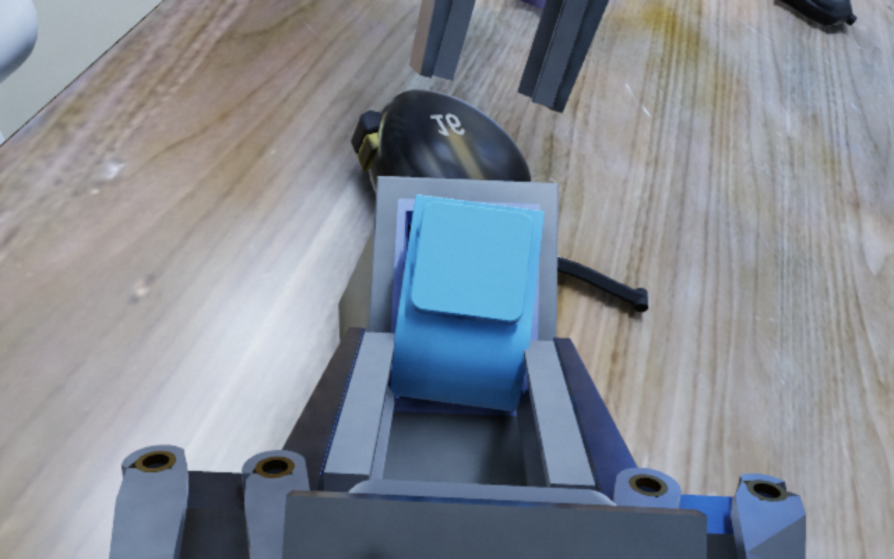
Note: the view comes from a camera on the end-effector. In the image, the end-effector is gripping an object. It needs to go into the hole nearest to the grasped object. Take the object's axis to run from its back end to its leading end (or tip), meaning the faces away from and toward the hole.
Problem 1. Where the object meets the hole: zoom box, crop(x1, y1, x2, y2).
crop(240, 149, 650, 559)
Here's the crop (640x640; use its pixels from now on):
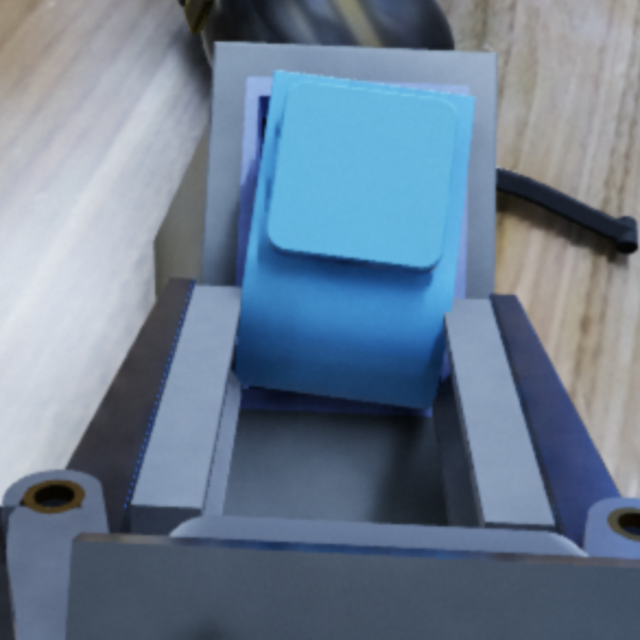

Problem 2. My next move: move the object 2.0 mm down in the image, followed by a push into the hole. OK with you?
No. That move goes the wrong way. Turn the object 5° counterclockwise, as seen from its back end. Move the object 2.0 mm up in the image. Then slide it straight in.

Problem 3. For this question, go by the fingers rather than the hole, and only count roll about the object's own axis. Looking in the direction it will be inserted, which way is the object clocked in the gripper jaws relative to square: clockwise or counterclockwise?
Clockwise

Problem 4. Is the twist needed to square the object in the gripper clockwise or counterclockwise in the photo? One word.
counterclockwise
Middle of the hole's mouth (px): (352, 242)
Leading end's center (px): (351, 253)
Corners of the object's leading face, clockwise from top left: (277, 105), (460, 129), (429, 410), (236, 383)
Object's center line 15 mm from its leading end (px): (354, 236)
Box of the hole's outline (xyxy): [243, 95, 456, 396]
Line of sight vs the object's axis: 10°
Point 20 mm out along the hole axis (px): (356, 221)

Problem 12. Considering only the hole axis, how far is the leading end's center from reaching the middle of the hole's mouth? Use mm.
Can't tell exactly when looking along the axis: roughly 0 to 17 mm. A look from the side would settle it.
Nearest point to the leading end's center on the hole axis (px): (352, 241)
